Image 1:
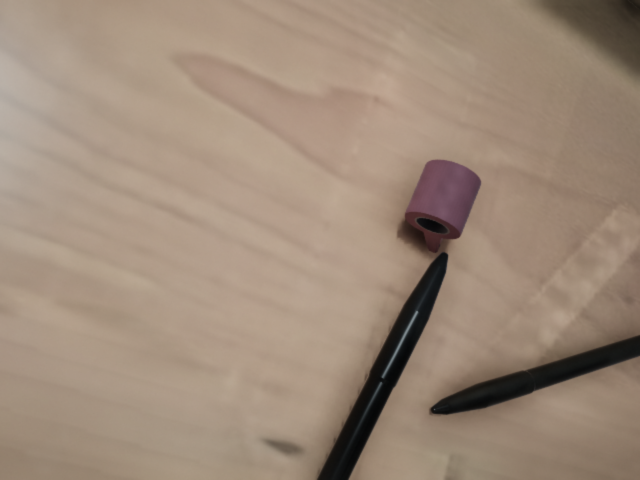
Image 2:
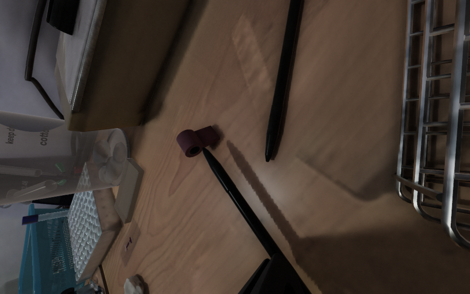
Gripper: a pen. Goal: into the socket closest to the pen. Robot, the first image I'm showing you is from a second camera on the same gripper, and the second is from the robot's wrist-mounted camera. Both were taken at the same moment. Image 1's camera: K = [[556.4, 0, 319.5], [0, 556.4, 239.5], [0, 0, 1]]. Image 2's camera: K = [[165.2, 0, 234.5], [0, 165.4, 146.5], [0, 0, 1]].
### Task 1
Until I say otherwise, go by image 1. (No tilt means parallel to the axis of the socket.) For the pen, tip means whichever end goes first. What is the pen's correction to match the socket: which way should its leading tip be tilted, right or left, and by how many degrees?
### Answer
Left, 4.3 degrees

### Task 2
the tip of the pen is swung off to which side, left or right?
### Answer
right

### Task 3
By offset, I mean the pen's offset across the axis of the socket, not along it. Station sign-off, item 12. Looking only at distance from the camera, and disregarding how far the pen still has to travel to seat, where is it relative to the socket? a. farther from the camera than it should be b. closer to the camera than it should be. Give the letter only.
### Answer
a

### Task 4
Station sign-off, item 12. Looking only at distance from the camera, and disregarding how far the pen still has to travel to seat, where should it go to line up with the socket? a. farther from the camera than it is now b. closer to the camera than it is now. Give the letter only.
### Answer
b

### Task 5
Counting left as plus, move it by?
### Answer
7 mm
